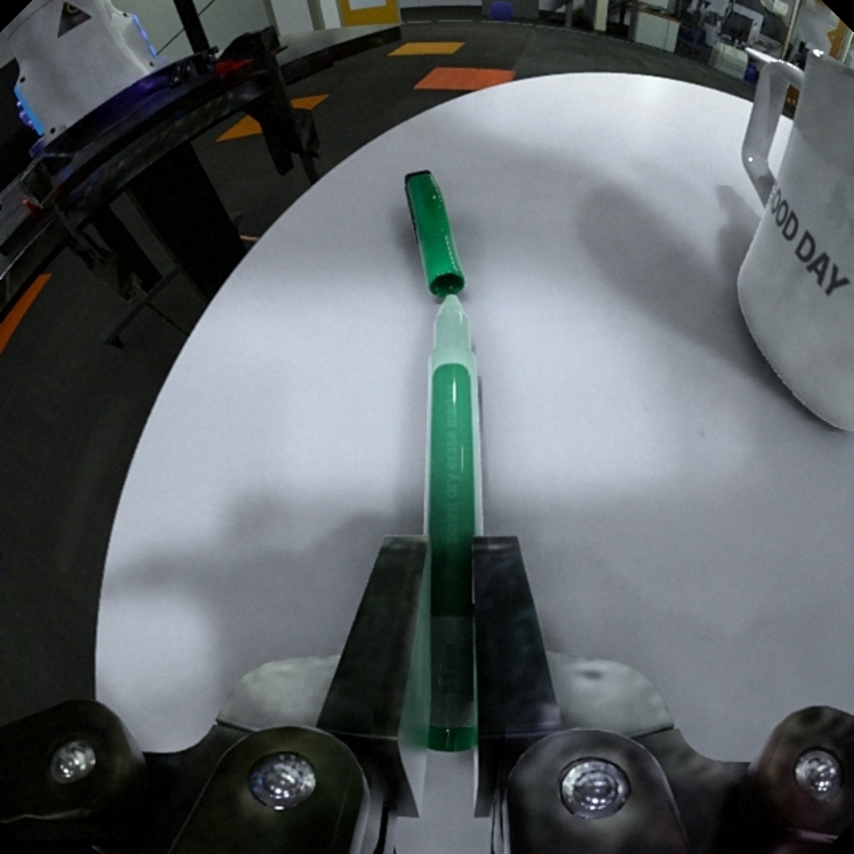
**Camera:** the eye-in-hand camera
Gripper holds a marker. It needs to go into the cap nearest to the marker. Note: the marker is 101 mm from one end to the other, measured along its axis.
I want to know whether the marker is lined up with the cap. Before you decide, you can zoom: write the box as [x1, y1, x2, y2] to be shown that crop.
[390, 210, 530, 350]
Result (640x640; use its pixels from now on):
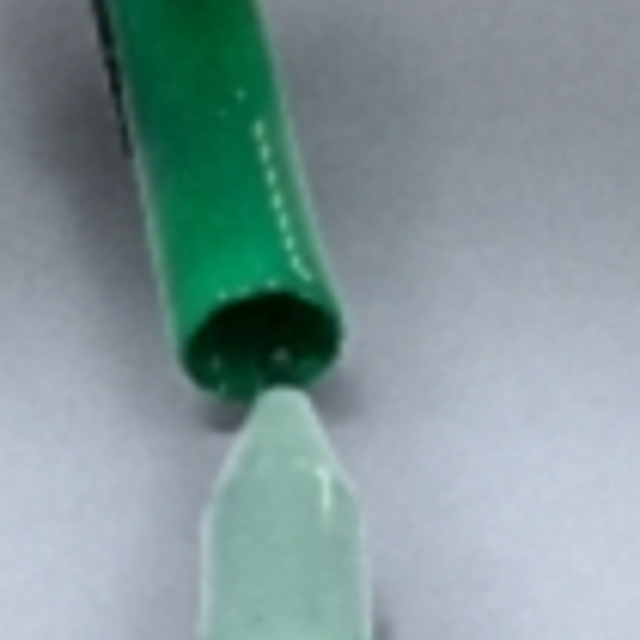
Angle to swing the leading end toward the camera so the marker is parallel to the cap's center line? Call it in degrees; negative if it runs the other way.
8
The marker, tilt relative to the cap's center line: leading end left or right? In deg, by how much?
right, 9°
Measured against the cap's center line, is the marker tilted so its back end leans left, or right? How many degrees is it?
left, 9°
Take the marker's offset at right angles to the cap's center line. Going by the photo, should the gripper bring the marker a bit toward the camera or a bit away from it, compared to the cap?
A bit away from the camera, 2.8 mm.
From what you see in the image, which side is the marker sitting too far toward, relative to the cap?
The right
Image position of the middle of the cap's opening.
(262, 346)
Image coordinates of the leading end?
(280, 348)
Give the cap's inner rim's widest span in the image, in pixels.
150 px
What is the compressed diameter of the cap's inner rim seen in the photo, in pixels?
101 px
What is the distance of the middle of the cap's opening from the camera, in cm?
11.0 cm
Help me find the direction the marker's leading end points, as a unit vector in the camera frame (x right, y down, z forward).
[0.02, -0.87, 0.49]
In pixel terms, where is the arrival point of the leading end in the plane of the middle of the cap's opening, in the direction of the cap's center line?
(269, 311)
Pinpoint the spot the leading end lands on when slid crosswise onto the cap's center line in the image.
(272, 383)
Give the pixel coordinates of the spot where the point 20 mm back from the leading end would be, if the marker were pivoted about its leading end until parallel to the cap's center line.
(356, 628)
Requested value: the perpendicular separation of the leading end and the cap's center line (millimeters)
3.0 mm
